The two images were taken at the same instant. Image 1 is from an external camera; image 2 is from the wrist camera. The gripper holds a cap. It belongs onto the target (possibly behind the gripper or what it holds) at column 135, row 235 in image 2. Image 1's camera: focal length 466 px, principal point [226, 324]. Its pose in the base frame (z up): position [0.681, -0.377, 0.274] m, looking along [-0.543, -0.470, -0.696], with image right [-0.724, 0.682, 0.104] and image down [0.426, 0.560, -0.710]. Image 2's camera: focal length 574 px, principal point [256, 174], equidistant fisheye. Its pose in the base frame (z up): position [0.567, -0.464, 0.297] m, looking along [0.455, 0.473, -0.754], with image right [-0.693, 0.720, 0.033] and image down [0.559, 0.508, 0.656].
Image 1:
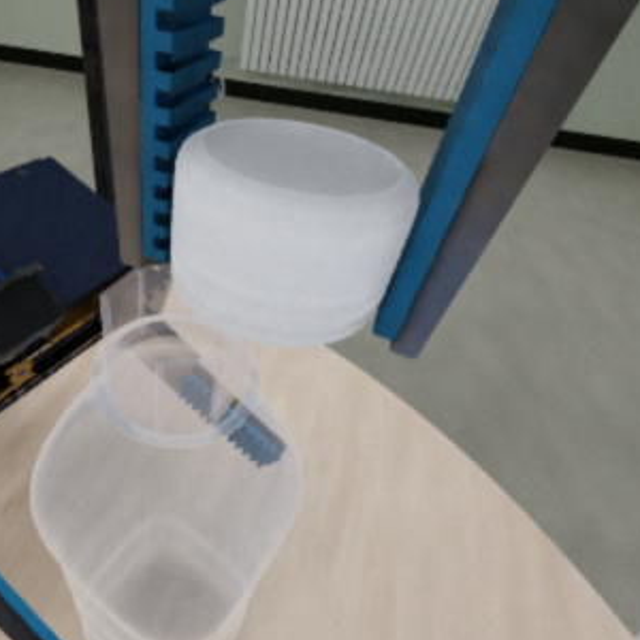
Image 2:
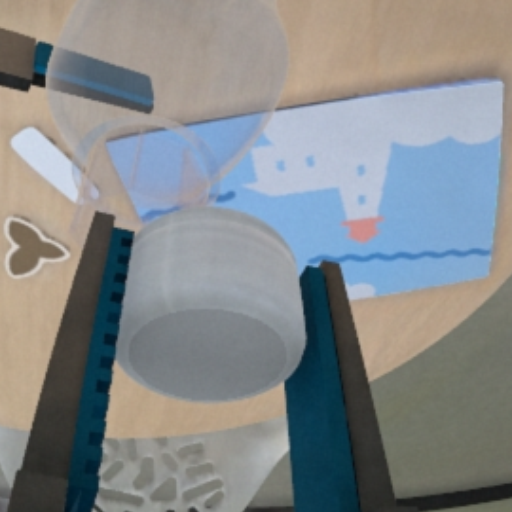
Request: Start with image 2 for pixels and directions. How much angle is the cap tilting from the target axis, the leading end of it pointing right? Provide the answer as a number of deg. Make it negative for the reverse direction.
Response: 0

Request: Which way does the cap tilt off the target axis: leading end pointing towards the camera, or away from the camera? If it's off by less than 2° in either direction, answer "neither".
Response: away

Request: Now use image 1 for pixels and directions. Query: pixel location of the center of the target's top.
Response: [178, 308]

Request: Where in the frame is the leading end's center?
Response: [271, 286]

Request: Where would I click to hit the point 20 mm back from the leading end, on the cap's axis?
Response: [298, 165]

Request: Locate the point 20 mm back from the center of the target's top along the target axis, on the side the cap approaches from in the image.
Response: [182, 206]

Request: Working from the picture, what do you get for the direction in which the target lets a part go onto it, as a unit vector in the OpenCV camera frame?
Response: [-0.10, 0.71, 0.70]

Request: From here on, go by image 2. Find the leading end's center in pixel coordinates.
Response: [209, 266]

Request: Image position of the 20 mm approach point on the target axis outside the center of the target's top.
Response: [123, 318]

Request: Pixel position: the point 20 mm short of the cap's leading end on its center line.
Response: [207, 351]

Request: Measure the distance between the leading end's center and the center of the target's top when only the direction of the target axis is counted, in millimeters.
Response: 8 mm

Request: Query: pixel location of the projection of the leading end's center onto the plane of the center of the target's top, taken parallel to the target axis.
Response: [210, 236]

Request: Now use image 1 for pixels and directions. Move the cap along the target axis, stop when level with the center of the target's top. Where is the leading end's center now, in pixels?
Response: [264, 320]

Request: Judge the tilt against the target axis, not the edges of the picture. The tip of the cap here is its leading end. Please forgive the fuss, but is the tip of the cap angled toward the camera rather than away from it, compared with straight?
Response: Yes

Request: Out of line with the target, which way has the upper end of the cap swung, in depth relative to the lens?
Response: Away from the lens
